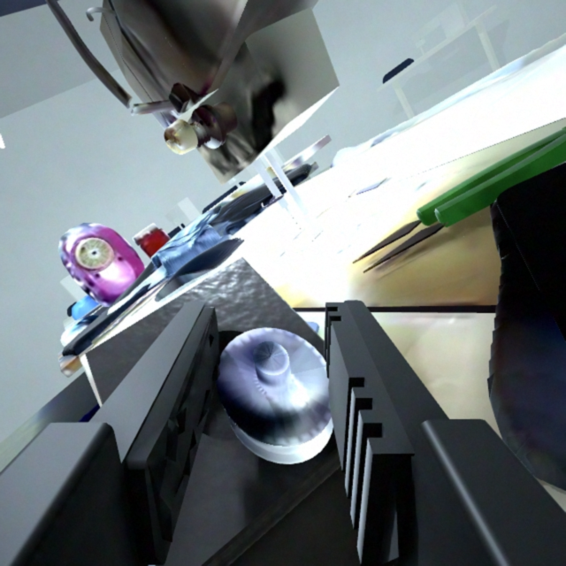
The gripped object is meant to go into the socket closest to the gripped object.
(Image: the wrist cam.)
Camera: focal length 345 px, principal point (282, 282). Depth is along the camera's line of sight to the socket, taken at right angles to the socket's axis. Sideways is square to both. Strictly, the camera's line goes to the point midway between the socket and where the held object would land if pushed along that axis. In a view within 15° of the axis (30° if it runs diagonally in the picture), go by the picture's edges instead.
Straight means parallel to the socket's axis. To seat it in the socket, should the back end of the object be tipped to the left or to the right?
left

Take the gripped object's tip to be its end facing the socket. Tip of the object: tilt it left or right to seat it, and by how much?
Right by 8°

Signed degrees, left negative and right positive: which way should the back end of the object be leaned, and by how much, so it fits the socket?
-8°

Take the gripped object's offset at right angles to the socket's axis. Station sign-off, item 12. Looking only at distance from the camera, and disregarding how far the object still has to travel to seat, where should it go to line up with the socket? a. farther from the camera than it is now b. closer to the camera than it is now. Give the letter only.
a

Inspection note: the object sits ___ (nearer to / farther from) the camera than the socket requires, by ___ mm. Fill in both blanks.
Nearer to, 15.0 mm

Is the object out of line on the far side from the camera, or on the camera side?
On the camera side, 15.0 mm.

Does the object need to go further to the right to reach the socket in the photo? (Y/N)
N
